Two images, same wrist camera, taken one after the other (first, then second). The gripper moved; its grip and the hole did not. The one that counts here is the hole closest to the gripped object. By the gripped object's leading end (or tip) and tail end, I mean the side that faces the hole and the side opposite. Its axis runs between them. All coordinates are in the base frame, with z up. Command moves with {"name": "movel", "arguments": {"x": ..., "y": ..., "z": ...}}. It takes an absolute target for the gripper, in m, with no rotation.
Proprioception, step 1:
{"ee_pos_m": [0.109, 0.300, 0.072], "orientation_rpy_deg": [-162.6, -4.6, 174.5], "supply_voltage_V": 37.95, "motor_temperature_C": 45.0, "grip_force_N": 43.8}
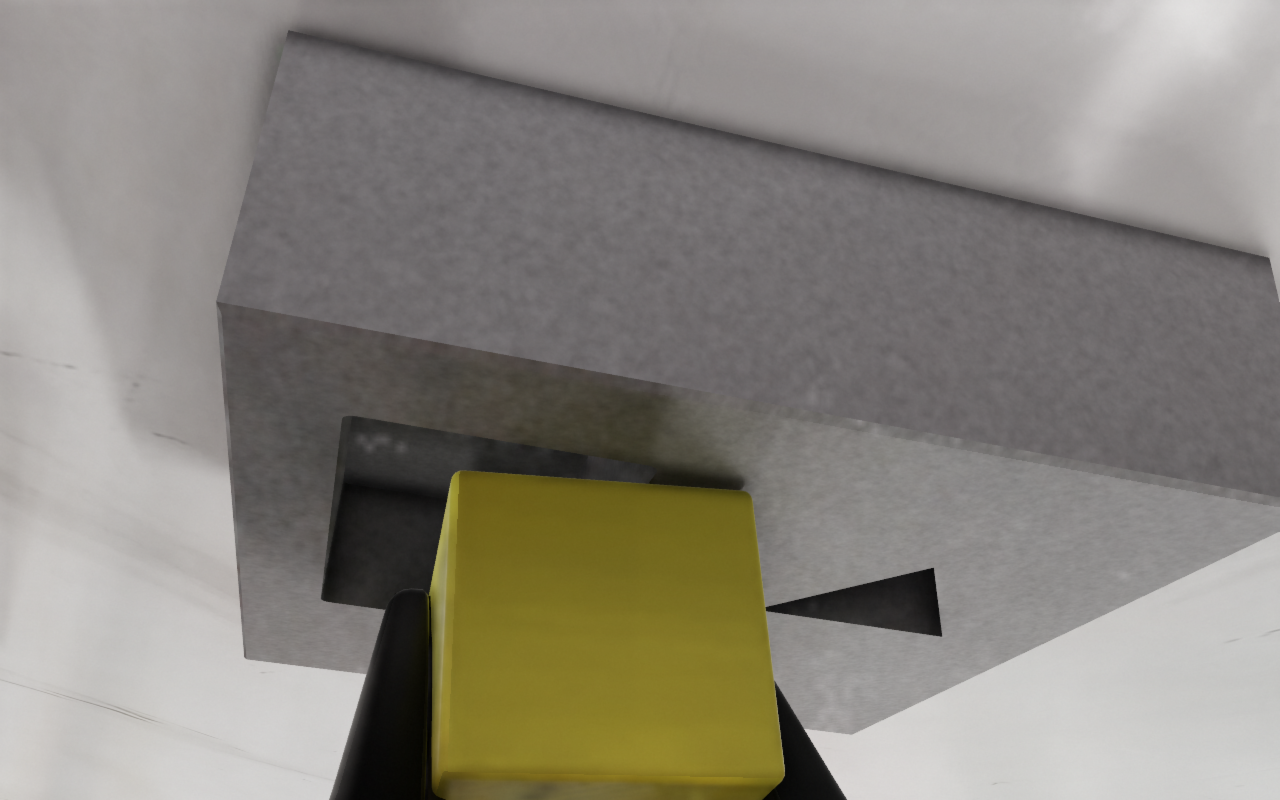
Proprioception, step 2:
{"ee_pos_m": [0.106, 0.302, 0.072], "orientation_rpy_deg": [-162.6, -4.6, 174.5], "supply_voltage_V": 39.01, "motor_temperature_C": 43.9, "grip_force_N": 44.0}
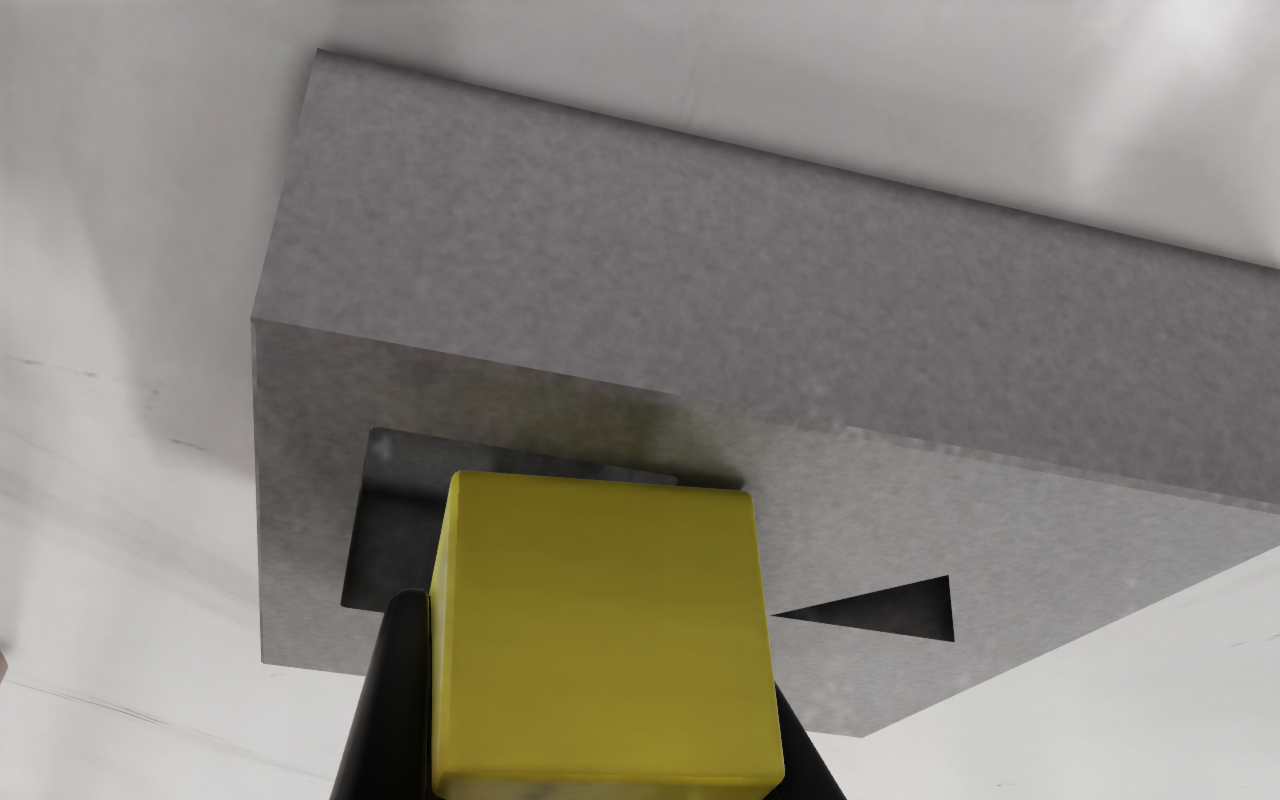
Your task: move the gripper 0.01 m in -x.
{"name": "movel", "arguments": {"x": 0.096, "y": 0.302, "z": 0.072}}
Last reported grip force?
44.0 N
